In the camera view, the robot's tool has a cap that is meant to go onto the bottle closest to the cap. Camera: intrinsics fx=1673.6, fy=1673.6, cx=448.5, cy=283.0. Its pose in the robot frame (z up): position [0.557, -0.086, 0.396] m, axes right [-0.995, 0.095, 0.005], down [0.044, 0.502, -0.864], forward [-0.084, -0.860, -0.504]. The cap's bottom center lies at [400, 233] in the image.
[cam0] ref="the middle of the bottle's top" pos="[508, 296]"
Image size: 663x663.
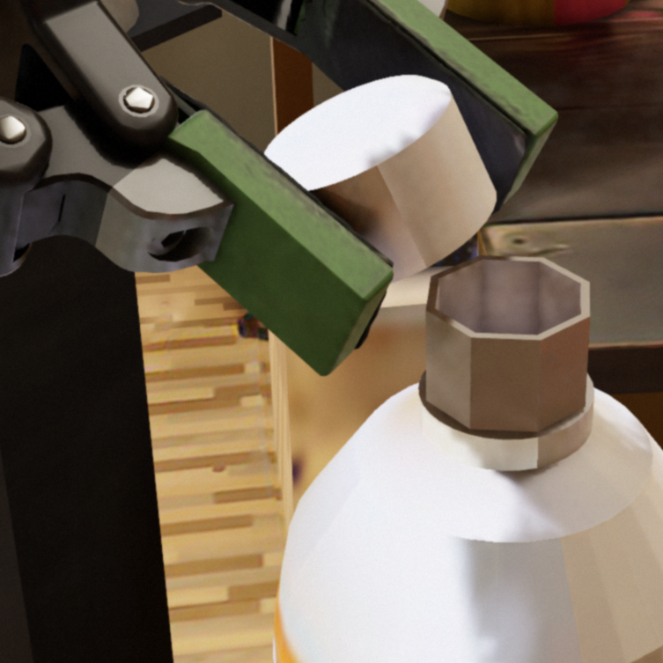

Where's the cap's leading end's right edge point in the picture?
[497, 196]
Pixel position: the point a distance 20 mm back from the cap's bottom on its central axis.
[348, 125]
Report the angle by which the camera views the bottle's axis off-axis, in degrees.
59.3°
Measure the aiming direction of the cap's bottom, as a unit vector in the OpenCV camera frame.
[0.39, 0.81, 0.43]
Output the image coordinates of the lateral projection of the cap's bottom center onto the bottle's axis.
[509, 250]
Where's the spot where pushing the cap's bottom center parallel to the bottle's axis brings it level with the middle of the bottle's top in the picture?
[401, 278]
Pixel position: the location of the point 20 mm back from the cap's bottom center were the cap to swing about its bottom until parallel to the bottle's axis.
[399, 118]
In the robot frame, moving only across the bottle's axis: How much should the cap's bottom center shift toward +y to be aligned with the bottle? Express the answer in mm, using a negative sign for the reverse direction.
7
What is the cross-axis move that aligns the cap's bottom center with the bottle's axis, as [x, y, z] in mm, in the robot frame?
[-16.6, 7.0, 0.0]
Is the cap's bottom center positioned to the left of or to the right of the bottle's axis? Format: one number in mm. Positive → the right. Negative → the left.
-17
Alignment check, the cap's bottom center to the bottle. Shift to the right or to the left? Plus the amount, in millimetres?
right, 17 mm
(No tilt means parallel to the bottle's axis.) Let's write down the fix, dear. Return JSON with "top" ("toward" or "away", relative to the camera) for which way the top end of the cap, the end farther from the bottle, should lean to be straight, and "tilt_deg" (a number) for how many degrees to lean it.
{"top": "toward", "tilt_deg": 2.1}
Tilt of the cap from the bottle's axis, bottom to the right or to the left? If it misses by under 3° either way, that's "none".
right
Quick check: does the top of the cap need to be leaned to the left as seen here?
No.
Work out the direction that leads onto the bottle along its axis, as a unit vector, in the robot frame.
[0.00, 0.00, -1.00]
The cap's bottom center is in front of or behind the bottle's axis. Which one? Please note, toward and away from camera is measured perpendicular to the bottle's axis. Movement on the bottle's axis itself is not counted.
behind
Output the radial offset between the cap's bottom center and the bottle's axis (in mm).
18 mm
